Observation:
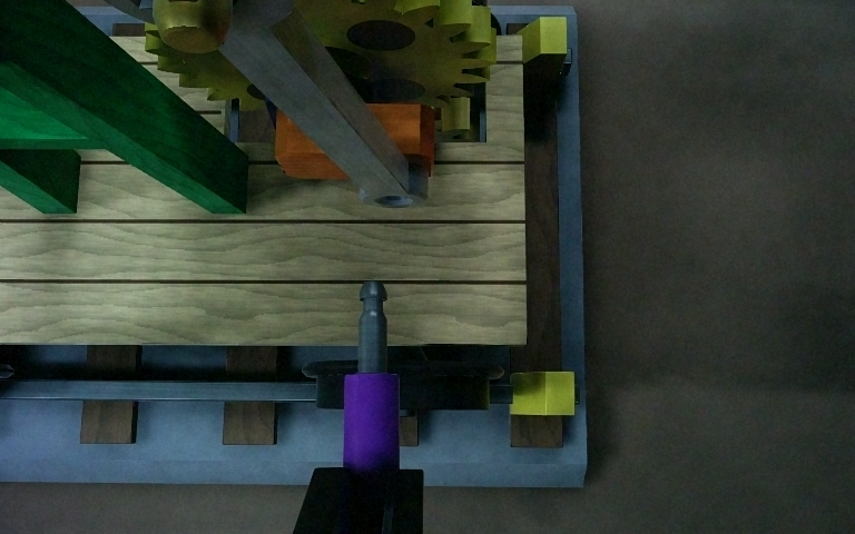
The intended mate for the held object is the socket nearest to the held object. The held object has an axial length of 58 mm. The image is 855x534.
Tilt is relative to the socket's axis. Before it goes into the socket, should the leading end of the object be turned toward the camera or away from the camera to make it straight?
toward

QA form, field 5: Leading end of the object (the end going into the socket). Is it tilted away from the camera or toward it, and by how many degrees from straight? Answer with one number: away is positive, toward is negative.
5°
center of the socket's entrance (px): [393, 200]
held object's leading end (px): [373, 282]
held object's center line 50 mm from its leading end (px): [371, 529]
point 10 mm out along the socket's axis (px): [393, 245]
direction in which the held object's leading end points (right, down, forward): [-0.01, -0.97, 0.24]
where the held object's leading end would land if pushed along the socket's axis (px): [374, 199]
